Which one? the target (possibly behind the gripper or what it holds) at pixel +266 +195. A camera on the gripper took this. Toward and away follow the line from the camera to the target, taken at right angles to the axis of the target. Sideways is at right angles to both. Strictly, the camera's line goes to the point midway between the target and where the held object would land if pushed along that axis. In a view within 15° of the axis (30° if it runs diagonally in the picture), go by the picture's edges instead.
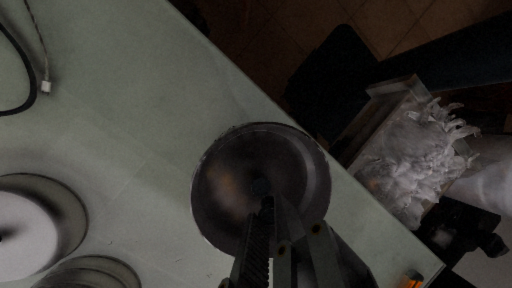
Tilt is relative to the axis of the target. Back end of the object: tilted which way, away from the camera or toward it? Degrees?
Away from the camera, 13°

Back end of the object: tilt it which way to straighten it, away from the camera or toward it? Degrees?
Toward the camera, 13°

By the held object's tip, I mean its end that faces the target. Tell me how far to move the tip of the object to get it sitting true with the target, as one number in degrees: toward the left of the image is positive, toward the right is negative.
10°

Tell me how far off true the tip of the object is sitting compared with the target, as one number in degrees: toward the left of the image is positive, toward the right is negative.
-10°

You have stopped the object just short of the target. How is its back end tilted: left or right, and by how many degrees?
Left, 10°
